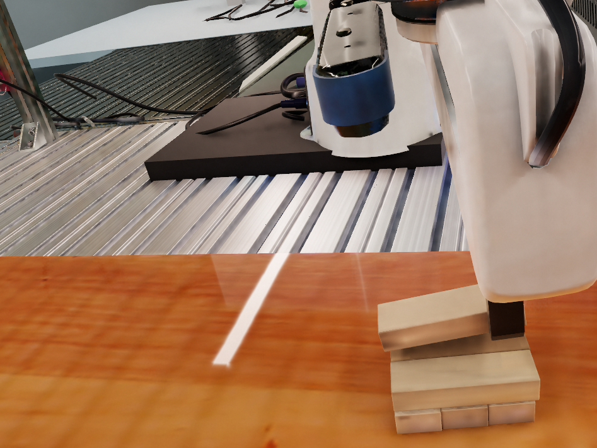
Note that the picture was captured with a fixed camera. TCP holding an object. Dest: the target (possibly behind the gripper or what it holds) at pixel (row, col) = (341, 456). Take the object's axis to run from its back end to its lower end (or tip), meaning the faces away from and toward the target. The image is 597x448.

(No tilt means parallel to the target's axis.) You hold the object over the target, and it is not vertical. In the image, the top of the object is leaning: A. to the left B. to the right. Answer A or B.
A
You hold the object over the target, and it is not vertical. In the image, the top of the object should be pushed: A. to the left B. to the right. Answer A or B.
B
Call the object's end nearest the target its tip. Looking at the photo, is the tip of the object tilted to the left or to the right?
To the right.
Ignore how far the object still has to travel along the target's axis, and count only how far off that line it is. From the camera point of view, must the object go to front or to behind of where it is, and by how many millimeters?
To behind, 3.3 mm
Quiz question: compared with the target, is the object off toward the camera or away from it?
Toward it
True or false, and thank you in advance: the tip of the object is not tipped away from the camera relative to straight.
False
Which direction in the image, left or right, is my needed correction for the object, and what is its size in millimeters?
Right, 2.5 mm
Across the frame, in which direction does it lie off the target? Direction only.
left
